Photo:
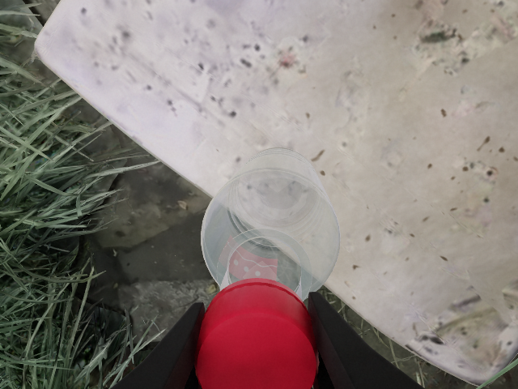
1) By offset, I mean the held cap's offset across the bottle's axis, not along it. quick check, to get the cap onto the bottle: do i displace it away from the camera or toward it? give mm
toward the camera, 7.6 mm

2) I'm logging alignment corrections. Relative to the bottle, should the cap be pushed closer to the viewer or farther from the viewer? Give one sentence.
It should be pushed closer to the viewer.

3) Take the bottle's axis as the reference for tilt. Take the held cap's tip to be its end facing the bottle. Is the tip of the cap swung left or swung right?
It's swung left.
